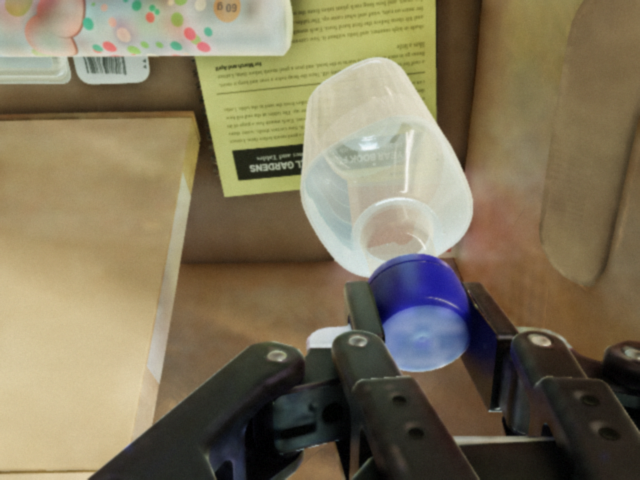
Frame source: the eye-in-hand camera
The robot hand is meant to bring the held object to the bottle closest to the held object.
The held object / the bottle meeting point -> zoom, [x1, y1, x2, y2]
[330, 200, 500, 370]
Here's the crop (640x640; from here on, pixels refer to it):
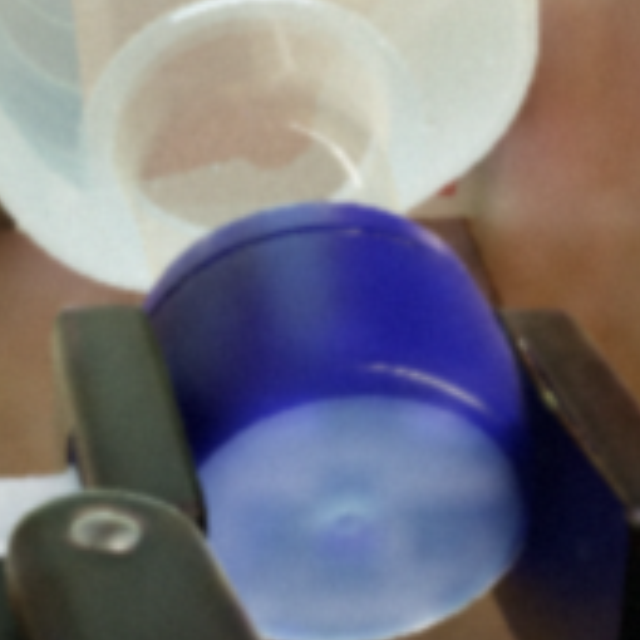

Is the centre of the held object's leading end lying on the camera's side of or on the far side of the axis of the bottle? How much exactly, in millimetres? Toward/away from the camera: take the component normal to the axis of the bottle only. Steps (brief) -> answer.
Leading end at (305, 334), bottle at (277, 251)
Gap along the axis ≈ 13.4 mm
Pushed straight on, it lands at (283, 249)
Its miss has a component of 0.8 px towards the camera
Scale that way ≈ 9.62 px/mm
Offset = 0.8 / 9.62 = 0.1 mm
Answer: 0.1 mm to the camera's side

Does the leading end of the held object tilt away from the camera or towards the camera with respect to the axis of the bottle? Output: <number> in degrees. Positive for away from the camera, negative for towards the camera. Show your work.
Leading end at (305, 334)
20 mm back along its center line: (343, 509)
If it were straight, that would be at (344, 486)
The difference has a component of 23.1 px away from the camera
At about 10.65 px/mm, that's 23.1 / 10.65 = 2.2 mm
Its back end leans asin(2.2 / 20) = 6° that way, so its leading end points towards the camera
Answer: -6

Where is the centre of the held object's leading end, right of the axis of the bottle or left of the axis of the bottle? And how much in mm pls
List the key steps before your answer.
Leading end at (305, 334), bottle at (277, 251)
Gap along the axis ≈ 13.4 mm
Pushed straight on, it lands at (283, 249)
Its miss has a component of 5.7 px right
Scale that way ≈ 11.48 px/mm
Offset = 5.7 / 11.48 = 0.5 mm
Answer: 0.5 mm right
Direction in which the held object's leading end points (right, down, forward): [-0.01, -0.58, 0.82]
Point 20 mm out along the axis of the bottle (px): (311, 383)
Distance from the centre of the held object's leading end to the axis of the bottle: 0.5 mm
